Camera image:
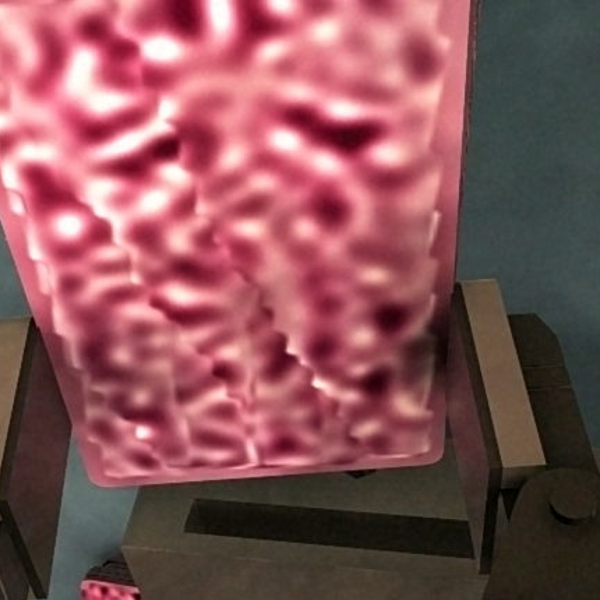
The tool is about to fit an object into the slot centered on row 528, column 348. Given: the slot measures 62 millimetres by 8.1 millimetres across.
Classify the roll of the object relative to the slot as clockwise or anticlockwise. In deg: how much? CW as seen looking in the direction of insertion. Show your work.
Across its leading end, its midline runs from (97, 474) to (435, 453)
Matched to the slot, that would run from (103, 446) to (436, 482)
So it's rolled about 12° anticlockwise
=> 12° anticlockwise
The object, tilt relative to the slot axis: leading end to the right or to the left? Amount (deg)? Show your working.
Leading end at (264, 463)
50 mm back along its center line: (237, 236)
If it were straight, that would be at (215, 240)
The difference has a component of 21.6 px to the right
At about 7.36 px/mm, that's 21.6 / 7.36 = 2.9 mm
Its tail end leans asin(2.9 / 50) = 3° that way, so its leading end points to the left
=> 3° left
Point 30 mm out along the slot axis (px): (334, 426)
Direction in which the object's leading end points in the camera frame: [0.10, 0.66, 0.74]
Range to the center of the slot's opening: 20.0 cm
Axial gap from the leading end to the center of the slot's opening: 22.3 mm
